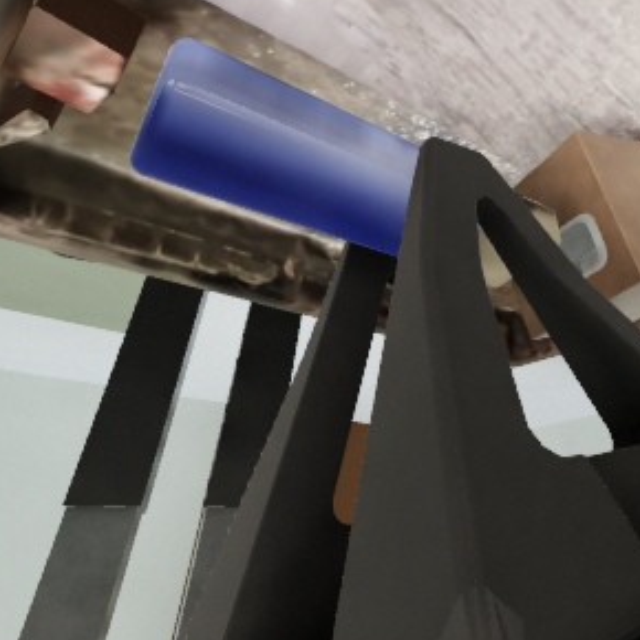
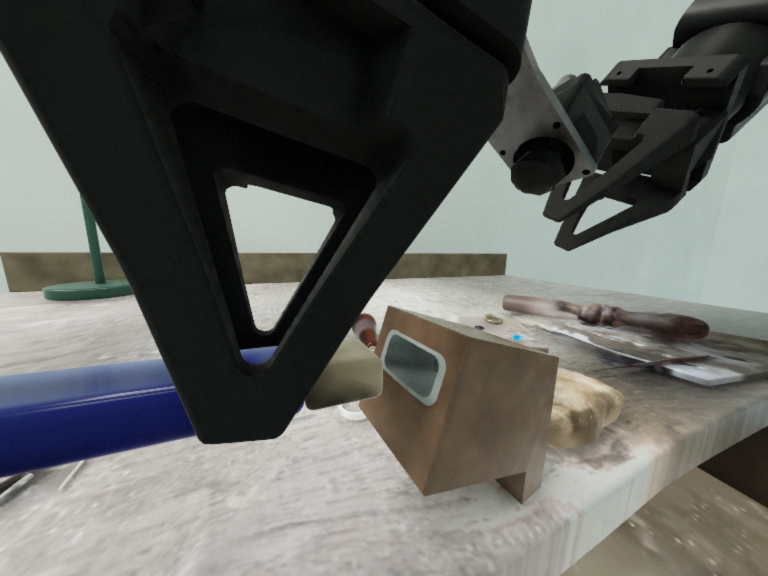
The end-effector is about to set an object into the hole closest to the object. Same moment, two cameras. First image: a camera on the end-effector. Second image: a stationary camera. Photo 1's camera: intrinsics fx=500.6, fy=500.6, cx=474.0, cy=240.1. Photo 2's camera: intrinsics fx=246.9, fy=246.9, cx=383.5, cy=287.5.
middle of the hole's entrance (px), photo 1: (558, 261)
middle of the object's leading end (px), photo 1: (526, 250)
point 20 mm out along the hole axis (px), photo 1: (499, 265)
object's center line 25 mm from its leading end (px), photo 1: (442, 216)
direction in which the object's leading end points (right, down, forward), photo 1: [0.77, 0.30, 0.57]
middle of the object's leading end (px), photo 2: (370, 364)
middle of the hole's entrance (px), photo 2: (407, 362)
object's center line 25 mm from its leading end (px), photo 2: (277, 377)
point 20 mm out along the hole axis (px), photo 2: (350, 355)
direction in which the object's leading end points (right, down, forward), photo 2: [0.92, -0.02, 0.38]
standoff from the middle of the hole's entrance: 12 mm
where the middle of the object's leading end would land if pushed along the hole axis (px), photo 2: (401, 367)
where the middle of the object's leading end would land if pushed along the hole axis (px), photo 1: (560, 249)

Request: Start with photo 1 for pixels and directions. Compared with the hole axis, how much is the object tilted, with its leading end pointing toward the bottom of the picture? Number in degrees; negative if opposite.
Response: 18

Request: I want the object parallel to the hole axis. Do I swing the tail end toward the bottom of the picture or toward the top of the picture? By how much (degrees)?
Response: 18° down

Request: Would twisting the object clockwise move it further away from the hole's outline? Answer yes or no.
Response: No

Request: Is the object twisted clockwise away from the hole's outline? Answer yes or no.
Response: No

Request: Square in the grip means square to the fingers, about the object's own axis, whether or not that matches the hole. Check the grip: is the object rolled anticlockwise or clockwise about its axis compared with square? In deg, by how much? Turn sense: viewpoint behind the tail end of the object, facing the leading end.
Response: 1° anticlockwise

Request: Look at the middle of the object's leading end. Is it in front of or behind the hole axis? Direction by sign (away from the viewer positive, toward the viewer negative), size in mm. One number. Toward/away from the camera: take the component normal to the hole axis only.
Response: -1
